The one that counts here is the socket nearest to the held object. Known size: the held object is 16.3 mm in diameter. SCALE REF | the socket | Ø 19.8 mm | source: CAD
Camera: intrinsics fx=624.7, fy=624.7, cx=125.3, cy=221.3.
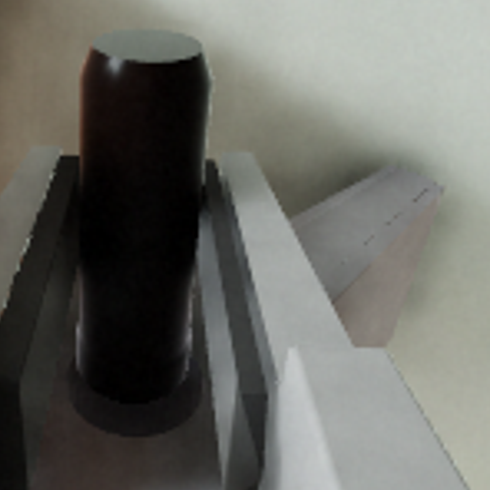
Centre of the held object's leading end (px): [132, 360]
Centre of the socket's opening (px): [134, 379]
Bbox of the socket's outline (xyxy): [65, 330, 204, 437]
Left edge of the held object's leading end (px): [77, 357]
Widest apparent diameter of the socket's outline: 139 px
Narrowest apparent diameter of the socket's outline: 106 px
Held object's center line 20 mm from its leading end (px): [137, 249]
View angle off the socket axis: 42°
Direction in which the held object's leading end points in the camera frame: [-0.03, 0.84, 0.53]
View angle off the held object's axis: 45°

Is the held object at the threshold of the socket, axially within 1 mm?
Yes
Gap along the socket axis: 0.4 mm
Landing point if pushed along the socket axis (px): [132, 362]
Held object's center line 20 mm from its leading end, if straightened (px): [136, 251]

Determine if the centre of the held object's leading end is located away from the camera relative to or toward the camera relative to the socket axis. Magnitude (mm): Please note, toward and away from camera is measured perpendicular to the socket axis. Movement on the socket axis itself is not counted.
3.2 mm away

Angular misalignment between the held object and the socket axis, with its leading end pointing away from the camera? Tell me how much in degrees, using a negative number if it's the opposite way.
-2

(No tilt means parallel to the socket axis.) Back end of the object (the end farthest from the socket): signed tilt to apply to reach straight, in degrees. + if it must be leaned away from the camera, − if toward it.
-2°
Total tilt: 2°
